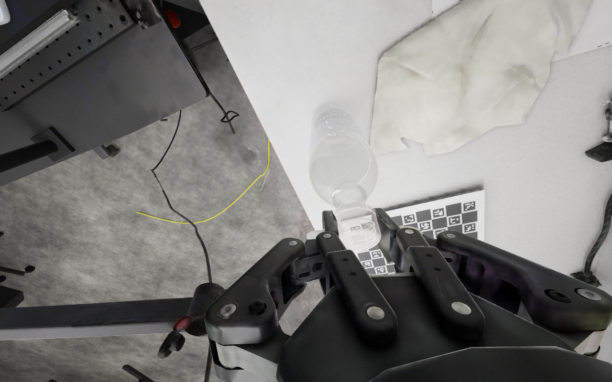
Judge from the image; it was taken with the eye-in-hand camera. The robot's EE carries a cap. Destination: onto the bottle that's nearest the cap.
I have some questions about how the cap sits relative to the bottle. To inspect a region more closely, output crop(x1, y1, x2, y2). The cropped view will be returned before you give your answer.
crop(270, 140, 400, 270)
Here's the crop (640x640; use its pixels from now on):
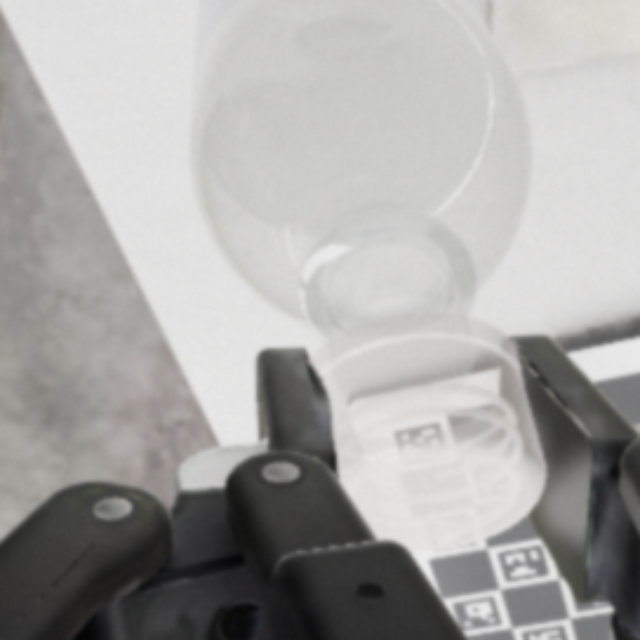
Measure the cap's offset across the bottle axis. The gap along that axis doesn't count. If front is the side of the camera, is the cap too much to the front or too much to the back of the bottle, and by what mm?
Too much to the front, 10.8 mm.
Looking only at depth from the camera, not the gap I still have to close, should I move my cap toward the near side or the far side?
Toward the far side.
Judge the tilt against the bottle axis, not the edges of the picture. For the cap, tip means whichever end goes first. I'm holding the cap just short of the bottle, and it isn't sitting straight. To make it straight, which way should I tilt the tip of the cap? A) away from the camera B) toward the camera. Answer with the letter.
A
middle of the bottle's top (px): (388, 294)
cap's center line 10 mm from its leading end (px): (419, 440)
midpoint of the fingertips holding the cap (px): (400, 399)
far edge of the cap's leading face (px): (421, 435)
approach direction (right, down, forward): [0.04, -0.50, 0.86]
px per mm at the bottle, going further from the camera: 4.8
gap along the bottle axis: 38.9 mm
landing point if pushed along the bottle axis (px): (376, 243)
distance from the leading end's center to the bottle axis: 10.8 mm
